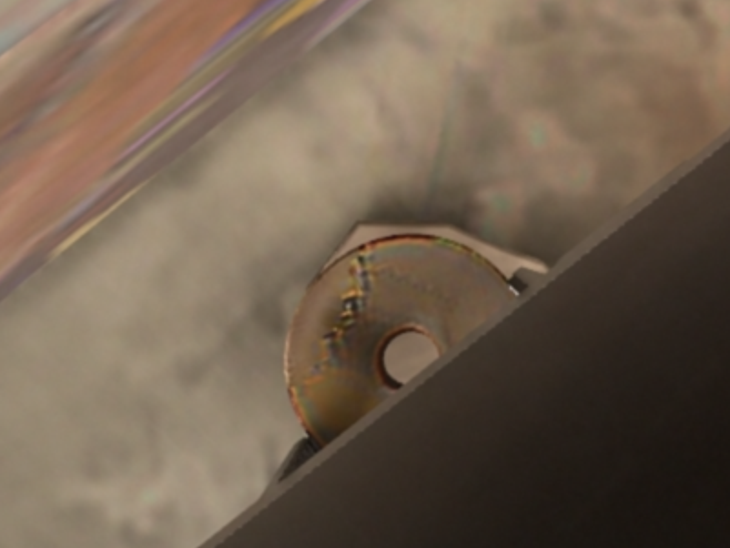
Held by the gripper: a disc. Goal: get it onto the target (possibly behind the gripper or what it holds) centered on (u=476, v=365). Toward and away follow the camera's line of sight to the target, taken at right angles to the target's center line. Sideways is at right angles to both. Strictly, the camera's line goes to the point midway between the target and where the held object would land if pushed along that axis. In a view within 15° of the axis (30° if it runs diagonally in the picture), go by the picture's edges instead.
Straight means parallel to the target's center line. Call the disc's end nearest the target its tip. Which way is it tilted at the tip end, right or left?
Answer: right
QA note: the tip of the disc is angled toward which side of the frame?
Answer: Right
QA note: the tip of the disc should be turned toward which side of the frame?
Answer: Left
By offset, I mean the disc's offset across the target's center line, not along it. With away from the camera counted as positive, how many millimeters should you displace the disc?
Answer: 32 mm
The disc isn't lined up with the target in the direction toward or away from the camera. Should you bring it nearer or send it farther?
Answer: Farther
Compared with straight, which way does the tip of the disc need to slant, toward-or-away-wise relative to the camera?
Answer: Toward the camera
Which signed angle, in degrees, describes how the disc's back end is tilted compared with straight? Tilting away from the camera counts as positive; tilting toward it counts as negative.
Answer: -5°
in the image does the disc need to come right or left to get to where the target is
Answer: right
